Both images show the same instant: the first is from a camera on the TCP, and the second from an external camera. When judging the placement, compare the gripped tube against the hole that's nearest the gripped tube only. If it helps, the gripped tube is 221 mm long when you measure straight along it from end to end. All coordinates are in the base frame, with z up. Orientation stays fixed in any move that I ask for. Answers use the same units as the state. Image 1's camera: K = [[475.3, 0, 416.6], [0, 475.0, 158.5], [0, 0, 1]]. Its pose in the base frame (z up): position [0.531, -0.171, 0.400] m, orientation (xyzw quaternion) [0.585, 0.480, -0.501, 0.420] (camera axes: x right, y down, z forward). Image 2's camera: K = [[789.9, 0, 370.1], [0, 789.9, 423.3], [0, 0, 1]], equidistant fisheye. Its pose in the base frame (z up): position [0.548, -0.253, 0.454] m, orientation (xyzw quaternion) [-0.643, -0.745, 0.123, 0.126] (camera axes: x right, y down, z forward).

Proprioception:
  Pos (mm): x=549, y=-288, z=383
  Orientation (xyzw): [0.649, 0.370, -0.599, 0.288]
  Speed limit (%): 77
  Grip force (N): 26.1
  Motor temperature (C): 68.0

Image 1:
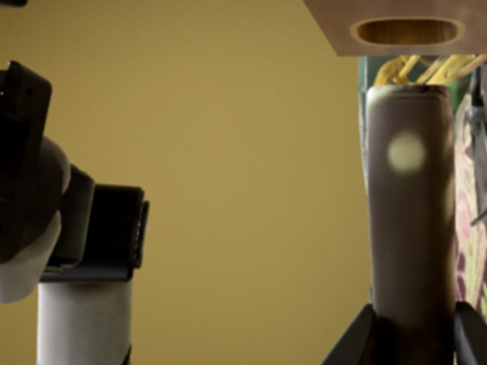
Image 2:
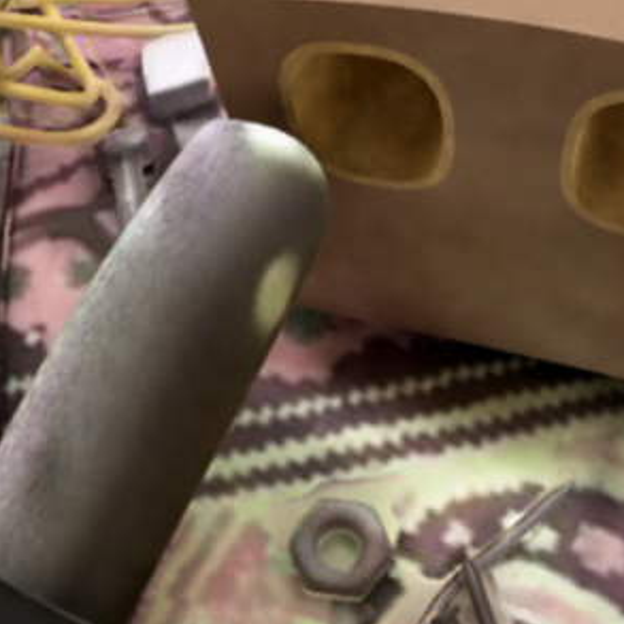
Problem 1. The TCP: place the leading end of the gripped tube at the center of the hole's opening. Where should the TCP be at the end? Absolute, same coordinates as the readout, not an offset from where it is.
x=541, y=-279, z=384
